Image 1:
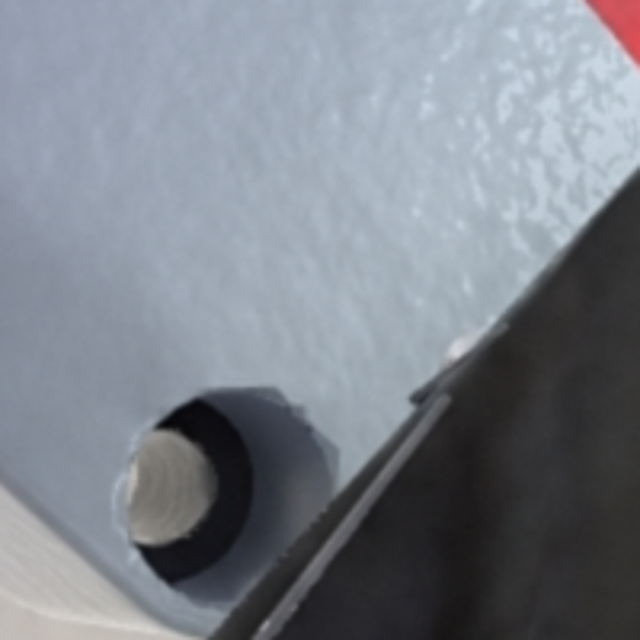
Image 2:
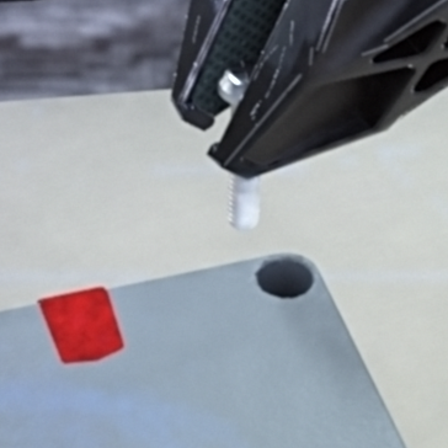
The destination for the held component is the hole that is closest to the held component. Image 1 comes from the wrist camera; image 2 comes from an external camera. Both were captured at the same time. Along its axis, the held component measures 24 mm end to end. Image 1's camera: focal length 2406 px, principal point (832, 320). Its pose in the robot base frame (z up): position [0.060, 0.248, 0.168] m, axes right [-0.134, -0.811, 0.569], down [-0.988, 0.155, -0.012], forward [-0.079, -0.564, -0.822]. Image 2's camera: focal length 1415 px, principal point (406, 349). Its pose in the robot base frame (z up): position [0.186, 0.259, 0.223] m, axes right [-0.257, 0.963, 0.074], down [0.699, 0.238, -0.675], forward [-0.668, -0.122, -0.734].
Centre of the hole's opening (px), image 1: (235, 498)
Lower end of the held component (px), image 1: (480, 383)
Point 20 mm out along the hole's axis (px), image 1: (471, 530)
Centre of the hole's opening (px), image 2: (285, 277)
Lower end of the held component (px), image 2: (242, 223)
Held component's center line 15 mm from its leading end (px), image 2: (245, 130)
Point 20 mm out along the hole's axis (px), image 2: (287, 169)
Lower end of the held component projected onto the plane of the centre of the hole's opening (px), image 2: (243, 286)
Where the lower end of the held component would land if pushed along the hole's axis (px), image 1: (341, 380)

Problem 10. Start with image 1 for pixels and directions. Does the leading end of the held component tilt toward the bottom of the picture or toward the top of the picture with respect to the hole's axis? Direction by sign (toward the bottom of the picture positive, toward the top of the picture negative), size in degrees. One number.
-5

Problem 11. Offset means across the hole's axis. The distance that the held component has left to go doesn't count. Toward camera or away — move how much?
3.9 mm toward the camera.

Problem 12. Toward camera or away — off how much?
3.9 mm away from the camera.

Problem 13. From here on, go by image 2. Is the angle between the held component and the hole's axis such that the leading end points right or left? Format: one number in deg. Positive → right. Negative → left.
-2
